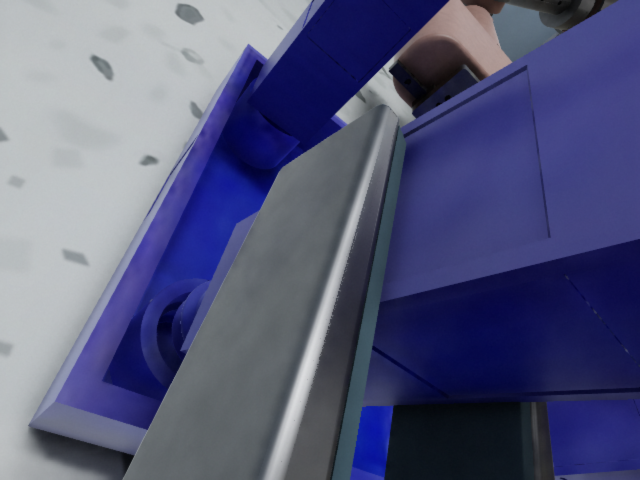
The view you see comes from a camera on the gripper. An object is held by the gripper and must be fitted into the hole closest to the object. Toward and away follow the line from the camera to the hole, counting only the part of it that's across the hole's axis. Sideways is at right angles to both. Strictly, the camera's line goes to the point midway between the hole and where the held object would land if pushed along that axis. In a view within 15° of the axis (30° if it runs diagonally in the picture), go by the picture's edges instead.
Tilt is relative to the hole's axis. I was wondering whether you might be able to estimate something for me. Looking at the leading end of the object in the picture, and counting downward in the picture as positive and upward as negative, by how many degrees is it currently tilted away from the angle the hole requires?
-9°
